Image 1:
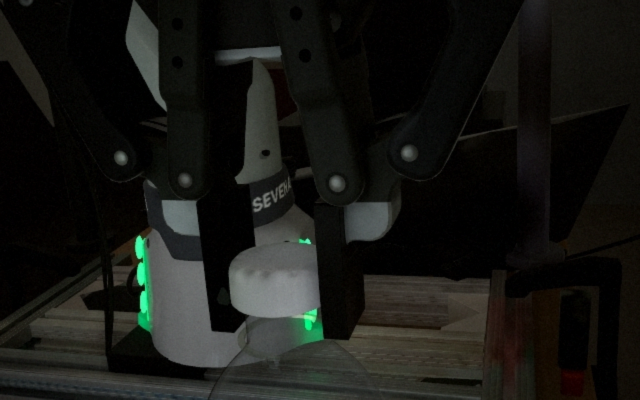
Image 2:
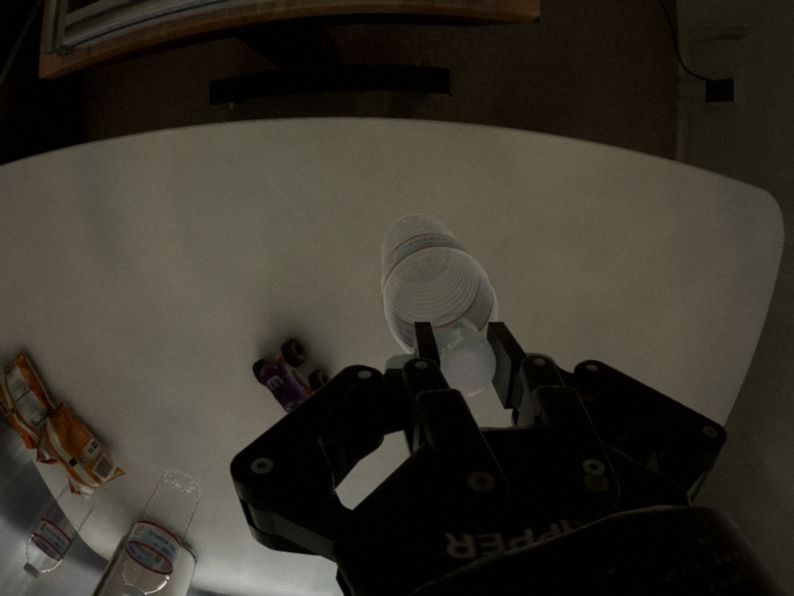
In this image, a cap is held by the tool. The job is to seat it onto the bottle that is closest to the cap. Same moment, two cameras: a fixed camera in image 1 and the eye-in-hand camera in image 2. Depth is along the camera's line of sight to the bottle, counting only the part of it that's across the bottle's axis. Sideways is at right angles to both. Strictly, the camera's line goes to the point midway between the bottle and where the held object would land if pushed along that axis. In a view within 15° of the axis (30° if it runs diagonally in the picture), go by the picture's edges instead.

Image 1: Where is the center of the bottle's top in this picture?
(283, 301)

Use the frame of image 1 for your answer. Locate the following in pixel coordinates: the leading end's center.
(282, 296)

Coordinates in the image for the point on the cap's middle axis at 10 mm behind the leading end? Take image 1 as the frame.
(279, 262)

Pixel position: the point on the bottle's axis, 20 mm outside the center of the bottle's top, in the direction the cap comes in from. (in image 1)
(277, 233)

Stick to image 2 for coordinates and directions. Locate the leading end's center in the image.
(459, 357)

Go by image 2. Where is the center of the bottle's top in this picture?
(457, 351)

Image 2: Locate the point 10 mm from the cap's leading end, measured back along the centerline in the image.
(463, 369)

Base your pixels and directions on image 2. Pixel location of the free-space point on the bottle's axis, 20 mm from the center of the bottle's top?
(466, 375)

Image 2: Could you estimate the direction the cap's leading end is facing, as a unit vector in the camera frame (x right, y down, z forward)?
[-0.02, -0.34, 0.94]

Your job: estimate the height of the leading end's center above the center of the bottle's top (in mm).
2.3 mm

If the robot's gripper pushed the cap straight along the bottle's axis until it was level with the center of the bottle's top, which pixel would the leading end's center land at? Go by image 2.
(458, 355)

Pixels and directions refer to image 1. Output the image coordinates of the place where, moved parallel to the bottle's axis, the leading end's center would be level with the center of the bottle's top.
(283, 303)

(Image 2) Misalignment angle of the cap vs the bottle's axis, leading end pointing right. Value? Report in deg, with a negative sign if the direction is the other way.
0

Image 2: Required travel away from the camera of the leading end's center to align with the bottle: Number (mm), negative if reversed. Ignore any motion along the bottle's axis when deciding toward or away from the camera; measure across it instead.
-1.9

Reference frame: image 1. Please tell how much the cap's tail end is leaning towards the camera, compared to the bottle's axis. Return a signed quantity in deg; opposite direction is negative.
-1
